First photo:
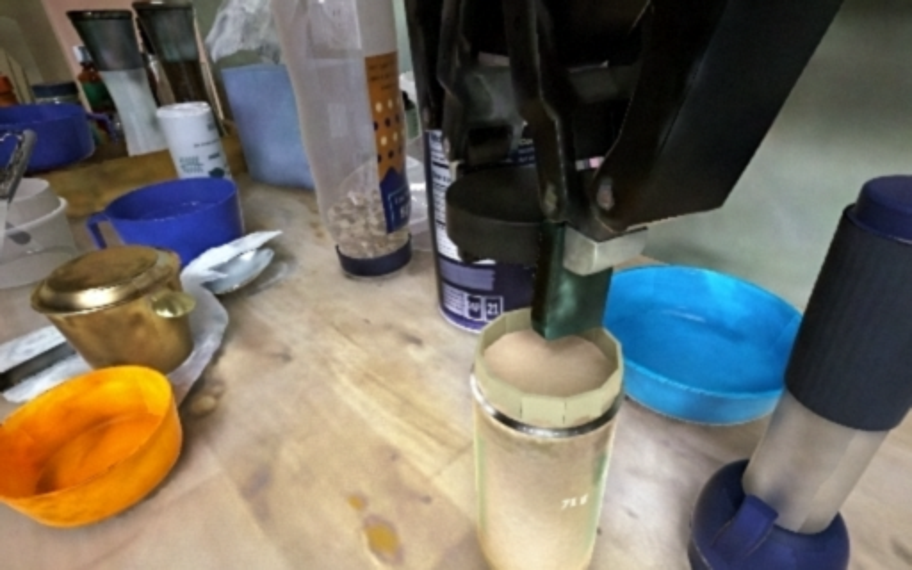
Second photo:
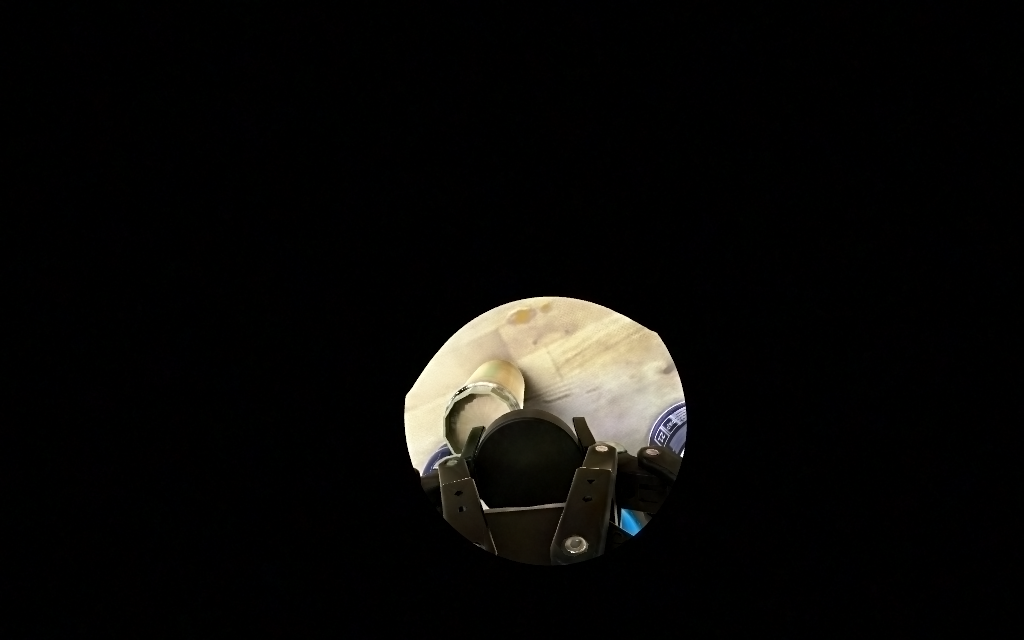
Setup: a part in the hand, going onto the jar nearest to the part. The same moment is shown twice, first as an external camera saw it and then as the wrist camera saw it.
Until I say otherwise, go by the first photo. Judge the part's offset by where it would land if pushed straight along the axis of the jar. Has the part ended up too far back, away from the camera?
Yes
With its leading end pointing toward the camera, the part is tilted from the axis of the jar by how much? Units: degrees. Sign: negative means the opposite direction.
0
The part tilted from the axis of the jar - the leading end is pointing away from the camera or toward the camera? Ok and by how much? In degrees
0°
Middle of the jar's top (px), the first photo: [547, 347]
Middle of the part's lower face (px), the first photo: [522, 228]
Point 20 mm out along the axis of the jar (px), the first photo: [552, 292]
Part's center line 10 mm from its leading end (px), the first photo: [524, 199]
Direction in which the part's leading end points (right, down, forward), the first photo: [0.03, 0.85, 0.53]
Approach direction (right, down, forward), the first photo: [0.04, 0.85, 0.53]
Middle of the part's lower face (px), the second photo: [529, 458]
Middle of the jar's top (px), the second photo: [480, 428]
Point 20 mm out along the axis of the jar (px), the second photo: [473, 443]
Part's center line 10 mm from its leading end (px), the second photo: [528, 469]
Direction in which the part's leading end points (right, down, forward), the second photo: [0.07, -0.06, 1.00]
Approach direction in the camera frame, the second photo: [0.07, -0.05, 1.00]
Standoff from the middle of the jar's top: 26.6 mm
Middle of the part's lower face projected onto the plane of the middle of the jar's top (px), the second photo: [529, 436]
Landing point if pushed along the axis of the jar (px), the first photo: [519, 297]
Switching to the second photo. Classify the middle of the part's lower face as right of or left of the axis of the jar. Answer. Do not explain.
Right
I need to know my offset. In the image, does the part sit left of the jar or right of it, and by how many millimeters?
Right of it, 28.5 mm
